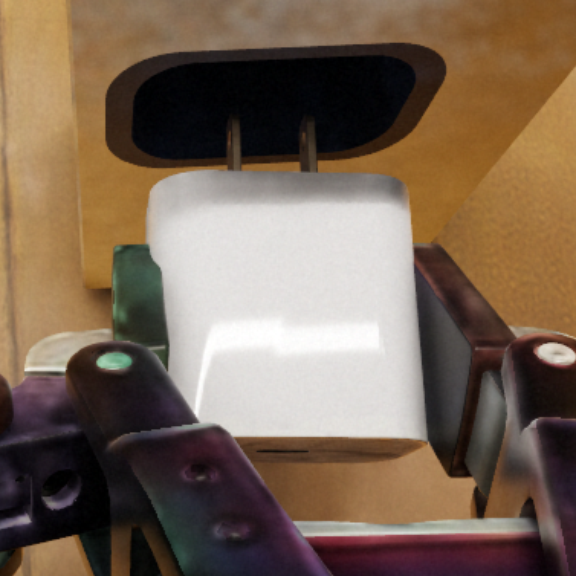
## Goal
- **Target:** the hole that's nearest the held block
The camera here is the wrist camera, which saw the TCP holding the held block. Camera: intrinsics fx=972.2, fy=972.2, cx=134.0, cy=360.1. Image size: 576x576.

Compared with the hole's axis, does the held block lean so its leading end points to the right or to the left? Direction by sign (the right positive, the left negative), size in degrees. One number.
4
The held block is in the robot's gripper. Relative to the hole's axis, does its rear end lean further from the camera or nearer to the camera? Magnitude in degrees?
1° further
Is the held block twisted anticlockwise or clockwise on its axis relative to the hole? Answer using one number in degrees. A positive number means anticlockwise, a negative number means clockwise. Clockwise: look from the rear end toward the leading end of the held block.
-1
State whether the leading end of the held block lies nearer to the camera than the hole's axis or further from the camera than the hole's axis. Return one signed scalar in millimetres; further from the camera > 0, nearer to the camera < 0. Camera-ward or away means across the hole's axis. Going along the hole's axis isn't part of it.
0
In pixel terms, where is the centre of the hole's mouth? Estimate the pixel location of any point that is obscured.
(268, 112)
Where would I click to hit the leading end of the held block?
(269, 118)
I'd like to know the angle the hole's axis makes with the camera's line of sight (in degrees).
61
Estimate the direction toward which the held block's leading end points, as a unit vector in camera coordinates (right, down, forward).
[0.00, -0.97, 0.24]
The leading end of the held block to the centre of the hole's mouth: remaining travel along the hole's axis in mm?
1 mm
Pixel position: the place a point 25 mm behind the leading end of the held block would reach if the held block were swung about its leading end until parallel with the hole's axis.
(285, 254)
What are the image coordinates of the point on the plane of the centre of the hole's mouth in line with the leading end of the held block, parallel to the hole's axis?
(269, 113)
